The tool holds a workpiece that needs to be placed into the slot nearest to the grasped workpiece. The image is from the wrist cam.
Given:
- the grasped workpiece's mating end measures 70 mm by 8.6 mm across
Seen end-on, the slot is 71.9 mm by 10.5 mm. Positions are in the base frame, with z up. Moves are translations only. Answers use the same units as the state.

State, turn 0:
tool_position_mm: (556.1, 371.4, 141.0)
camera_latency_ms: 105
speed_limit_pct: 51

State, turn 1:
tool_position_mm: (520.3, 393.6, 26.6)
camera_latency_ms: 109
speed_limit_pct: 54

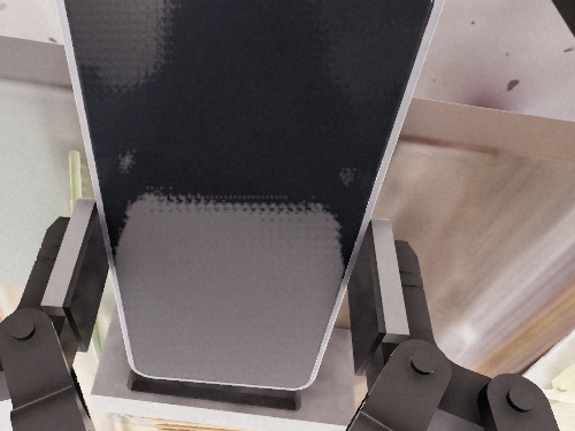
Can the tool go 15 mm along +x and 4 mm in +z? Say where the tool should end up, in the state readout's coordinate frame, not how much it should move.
(535.3, 393.6, 30.6)
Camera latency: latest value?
109 ms
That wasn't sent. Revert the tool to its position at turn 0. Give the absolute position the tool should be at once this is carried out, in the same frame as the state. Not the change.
(556.1, 371.4, 141.0)
